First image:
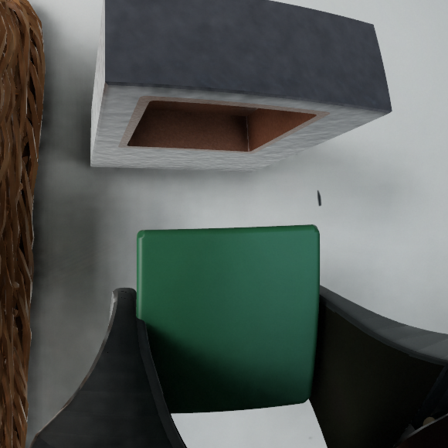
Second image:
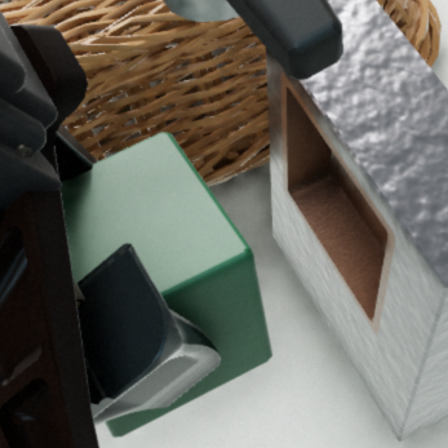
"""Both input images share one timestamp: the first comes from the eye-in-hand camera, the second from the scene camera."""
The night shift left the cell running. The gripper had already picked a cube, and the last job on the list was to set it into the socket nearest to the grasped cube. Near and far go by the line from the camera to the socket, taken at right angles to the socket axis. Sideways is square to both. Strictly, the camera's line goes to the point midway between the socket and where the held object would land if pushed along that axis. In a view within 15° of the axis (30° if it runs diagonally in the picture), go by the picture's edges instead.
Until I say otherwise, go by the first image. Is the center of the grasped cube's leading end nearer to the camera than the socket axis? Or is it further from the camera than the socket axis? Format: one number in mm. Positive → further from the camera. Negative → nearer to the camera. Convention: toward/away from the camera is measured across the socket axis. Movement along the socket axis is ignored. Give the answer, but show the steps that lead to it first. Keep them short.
The first image: leading end at [215, 229], socket at [212, 131]
The second image: leading end at [222, 245], socket at [331, 209]
Let g be the gap along the axis, d the offset away from the first image's camera, and s the offset to the right in the first image
s ≈ 0.5 mm
In the first image it looks 30.2 mm out along the axis: 0.96 g + 0.26 d = 30.2
In the second image it looks -3.4 mm across the axis (down is positive): 0.73 d + 0.68 s = -3.4
Solving: g = 32.8 mm, d = -5.1 mm
Answer: -5.1

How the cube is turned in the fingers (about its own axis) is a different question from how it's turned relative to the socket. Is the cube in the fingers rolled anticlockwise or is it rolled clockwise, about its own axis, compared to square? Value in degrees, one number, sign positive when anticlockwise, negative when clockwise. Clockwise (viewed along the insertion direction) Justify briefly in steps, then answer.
Across its leading end, its midline runs from [137, 231] to [288, 226]
Square in the fingers, that would run from [138, 231] to [282, 227]
So it's rolled about 10° anticlockwise
Answer: 10

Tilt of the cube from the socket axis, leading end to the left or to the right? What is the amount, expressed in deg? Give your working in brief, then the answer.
Leading end at [215, 229]
30 mm back along its center line: [214, 325]
If it were straight, that would be at [212, 325]
The difference has a component of 2.5 px to the right
At about 3.14 px/mm, that's 2.5 / 3.14 = 0.8 mm
Its back end leans asin(0.8 / 30) = 2° that way, so its leading end points to the left
Answer: 2° left

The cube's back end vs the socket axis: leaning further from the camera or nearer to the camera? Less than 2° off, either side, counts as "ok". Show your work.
If it were straight, the cube would be seen about 88° from end-on
It's seen about 89° from end-on
Its back end leans 89 - 88 = 1° further from the camera, so its leading end points nearer to the camera
Answer: ok

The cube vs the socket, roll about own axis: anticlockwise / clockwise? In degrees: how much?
9° anticlockwise
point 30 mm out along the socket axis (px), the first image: [214, 221]
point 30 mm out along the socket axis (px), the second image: [234, 253]
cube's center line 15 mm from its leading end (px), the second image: [173, 269]
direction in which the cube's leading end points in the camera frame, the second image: [0.89, -0.44, 0.13]
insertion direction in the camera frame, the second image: [0.90, -0.41, 0.12]
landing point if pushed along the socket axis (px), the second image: [329, 196]
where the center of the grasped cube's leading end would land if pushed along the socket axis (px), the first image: [213, 127]

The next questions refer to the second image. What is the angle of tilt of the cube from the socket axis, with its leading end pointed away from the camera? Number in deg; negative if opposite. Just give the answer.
1

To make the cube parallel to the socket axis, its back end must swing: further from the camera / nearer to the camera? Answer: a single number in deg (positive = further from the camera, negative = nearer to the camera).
1
